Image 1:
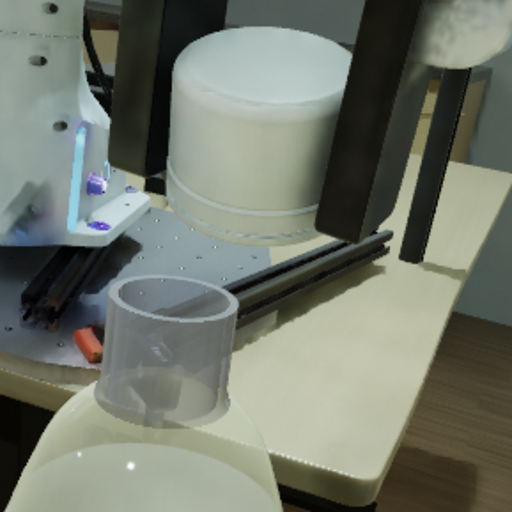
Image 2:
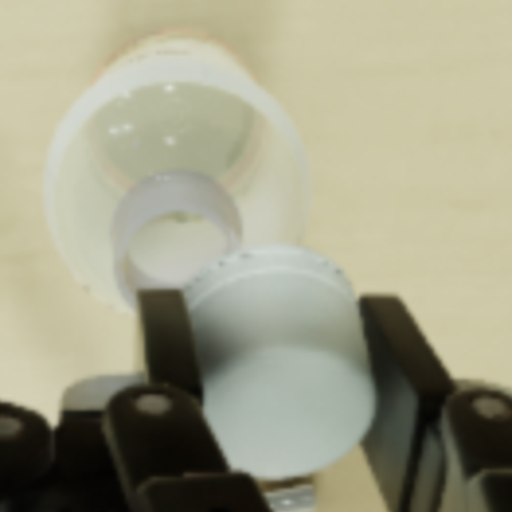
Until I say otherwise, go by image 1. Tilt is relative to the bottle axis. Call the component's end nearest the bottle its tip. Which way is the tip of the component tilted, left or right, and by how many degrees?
Right, 5 degrees

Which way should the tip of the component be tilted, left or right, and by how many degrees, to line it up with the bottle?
Left, 5 degrees

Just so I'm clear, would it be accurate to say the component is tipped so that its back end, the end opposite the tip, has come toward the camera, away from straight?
Yes

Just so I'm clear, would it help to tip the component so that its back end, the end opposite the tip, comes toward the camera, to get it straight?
No

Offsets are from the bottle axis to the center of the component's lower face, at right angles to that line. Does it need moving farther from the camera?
Yes.

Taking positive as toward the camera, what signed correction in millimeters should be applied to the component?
-6.4 mm

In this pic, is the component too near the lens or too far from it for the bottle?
Too near

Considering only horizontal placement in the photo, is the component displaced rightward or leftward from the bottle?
It's displaced rightward.

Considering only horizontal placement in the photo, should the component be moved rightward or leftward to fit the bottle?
It should be moved leftward.

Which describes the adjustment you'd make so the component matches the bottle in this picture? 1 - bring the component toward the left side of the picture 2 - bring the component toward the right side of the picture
1
